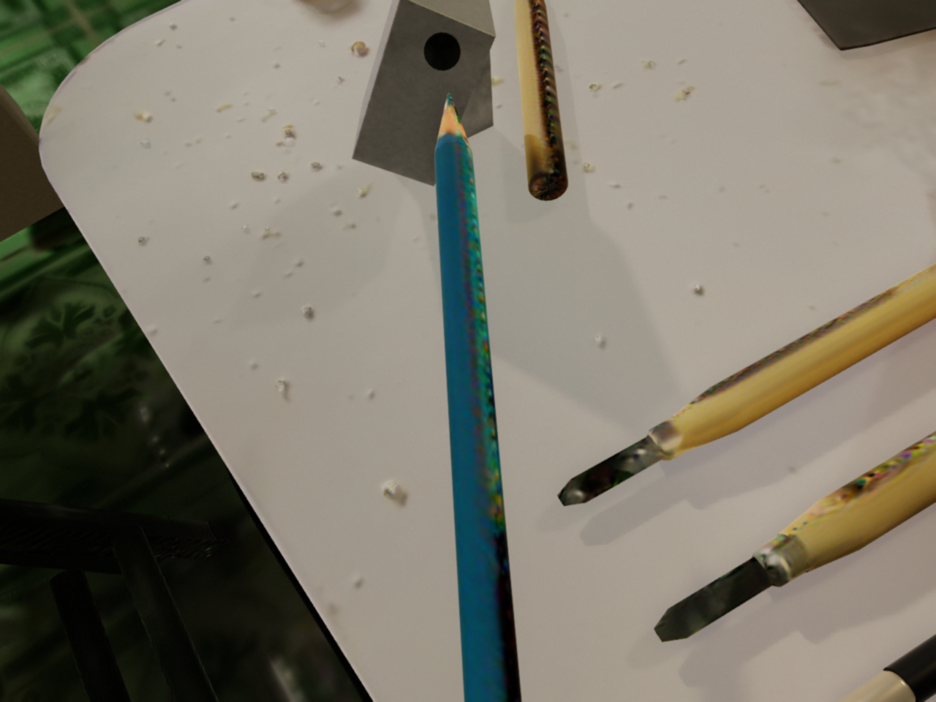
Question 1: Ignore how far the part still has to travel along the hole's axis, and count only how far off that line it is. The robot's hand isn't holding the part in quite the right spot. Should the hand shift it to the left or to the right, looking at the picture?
It should shift it to the left.

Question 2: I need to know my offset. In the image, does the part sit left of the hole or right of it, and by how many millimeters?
Right of it, 1.2 mm

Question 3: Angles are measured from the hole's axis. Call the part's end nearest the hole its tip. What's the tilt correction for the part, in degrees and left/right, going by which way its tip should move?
2° right

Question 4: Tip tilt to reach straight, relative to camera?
19° away from the camera.

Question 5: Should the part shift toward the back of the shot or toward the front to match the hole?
Toward the back

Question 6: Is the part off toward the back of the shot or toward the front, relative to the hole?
Toward the front

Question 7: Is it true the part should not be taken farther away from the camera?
No
